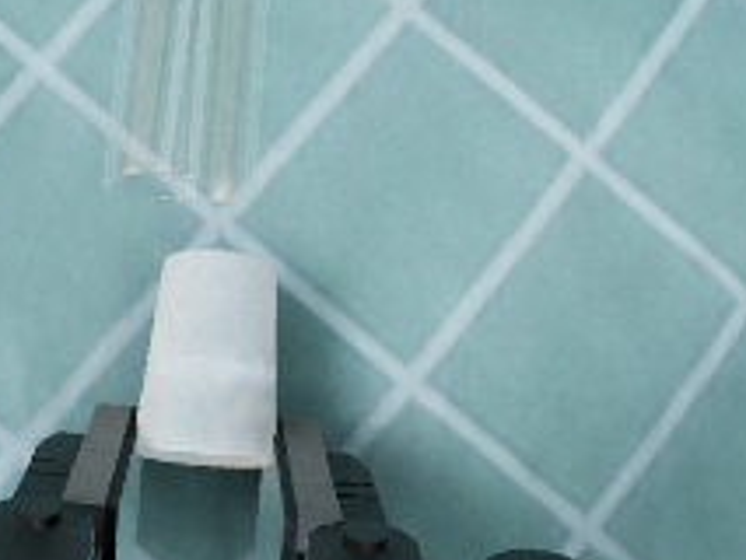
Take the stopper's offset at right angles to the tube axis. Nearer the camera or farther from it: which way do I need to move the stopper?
Nearer the camera.
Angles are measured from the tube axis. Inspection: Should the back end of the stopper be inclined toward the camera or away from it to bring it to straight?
The back end should be inclined 8.6° away from the camera.
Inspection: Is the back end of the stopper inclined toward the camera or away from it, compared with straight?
The back end is inclined 8.6° toward the camera.
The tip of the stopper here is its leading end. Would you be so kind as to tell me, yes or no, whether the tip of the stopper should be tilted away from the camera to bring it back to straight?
No
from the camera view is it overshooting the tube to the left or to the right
to the right
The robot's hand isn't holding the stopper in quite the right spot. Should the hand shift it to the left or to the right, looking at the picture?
It should shift it to the left.
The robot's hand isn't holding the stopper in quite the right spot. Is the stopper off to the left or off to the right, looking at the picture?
It's off to the right.
